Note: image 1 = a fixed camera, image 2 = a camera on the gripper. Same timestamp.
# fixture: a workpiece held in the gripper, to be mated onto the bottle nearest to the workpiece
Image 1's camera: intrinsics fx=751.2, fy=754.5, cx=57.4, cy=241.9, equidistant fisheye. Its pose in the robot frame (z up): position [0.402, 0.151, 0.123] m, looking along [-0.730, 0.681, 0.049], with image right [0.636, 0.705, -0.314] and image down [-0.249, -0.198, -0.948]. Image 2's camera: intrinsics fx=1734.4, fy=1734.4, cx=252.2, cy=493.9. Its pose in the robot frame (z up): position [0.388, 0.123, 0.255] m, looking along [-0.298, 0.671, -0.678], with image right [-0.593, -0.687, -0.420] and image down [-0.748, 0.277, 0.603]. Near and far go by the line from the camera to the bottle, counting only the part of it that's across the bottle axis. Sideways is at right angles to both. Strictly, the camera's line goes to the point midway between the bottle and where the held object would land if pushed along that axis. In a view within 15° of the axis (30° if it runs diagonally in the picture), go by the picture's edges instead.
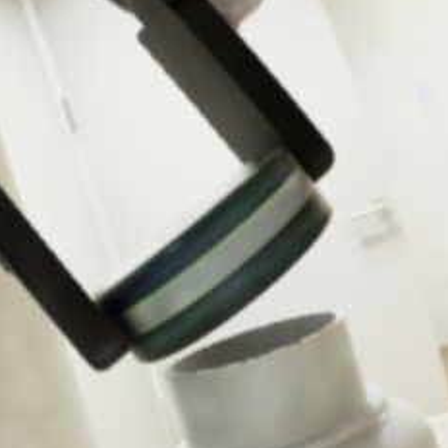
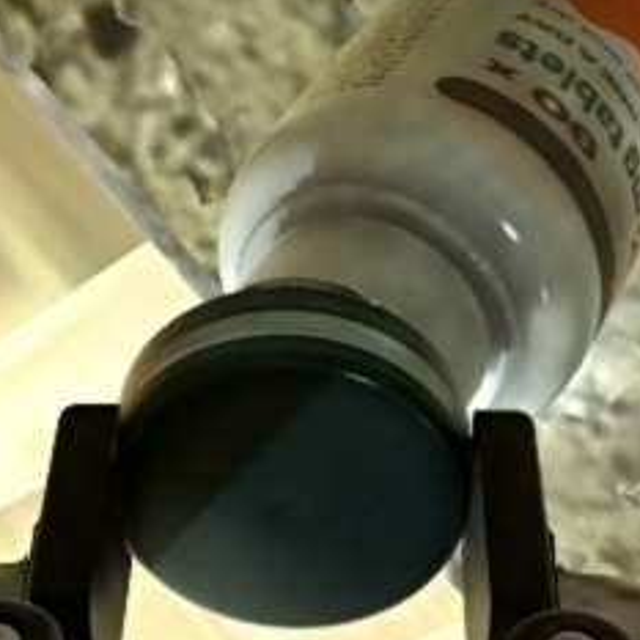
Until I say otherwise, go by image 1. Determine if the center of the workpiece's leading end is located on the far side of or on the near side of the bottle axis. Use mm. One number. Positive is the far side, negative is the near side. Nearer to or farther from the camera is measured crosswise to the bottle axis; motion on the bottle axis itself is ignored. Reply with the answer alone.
-2
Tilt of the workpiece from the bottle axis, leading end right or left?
Right
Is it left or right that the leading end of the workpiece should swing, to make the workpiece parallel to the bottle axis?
Left
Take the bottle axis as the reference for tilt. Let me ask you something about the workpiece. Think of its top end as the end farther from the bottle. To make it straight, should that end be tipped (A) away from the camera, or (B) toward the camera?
A
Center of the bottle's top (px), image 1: [253, 341]
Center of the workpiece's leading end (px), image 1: [235, 284]
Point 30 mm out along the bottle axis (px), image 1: [196, 169]
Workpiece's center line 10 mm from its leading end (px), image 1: [197, 236]
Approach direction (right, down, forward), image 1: [0.31, 0.95, -0.05]
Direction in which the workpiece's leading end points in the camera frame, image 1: [0.63, 0.78, -0.02]
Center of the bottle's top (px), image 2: [324, 391]
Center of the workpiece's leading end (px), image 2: [293, 429]
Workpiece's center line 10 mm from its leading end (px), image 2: [287, 486]
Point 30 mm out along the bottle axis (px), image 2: [215, 547]
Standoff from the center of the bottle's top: 10 mm
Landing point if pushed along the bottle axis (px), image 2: [327, 380]
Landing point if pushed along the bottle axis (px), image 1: [254, 343]
